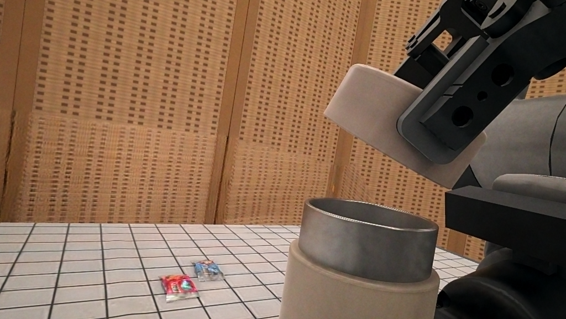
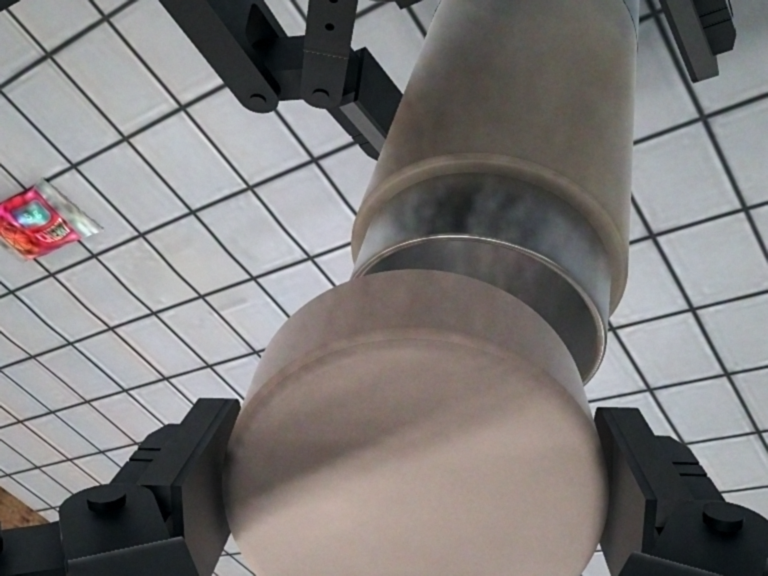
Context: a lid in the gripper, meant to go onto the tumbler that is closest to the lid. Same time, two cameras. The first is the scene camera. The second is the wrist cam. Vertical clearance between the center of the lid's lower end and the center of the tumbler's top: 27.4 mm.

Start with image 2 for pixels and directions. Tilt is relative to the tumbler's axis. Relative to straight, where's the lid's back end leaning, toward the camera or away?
It's leaning toward the camera.
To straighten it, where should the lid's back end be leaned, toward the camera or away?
It should be leaned away from the camera.
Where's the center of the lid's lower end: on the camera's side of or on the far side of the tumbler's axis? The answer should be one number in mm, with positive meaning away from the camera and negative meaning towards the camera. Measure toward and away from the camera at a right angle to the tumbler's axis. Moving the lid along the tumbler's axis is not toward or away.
-3.0
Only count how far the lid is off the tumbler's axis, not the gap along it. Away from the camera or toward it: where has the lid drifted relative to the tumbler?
Toward it
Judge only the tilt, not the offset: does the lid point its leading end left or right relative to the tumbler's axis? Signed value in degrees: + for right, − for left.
-7
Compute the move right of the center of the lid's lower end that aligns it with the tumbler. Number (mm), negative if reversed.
6.7
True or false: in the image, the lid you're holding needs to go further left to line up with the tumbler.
False
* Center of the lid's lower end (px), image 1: (383, 149)
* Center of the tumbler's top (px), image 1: (368, 210)
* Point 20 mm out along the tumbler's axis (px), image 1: (376, 165)
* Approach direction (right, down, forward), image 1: [-0.15, 0.99, 0.04]
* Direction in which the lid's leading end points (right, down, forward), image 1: [-0.49, 0.85, 0.22]
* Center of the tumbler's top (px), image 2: (470, 334)
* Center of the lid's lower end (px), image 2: (416, 422)
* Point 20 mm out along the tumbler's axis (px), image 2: (454, 408)
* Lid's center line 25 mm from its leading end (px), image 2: (413, 506)
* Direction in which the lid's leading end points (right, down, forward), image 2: [0.05, -0.41, 0.91]
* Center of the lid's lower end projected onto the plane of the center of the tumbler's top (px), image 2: (441, 318)
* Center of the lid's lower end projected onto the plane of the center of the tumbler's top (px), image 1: (374, 209)
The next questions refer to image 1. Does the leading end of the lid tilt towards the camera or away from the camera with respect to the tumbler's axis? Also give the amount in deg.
Away, 5°
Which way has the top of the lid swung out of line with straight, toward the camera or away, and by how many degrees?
Toward the camera, 5°
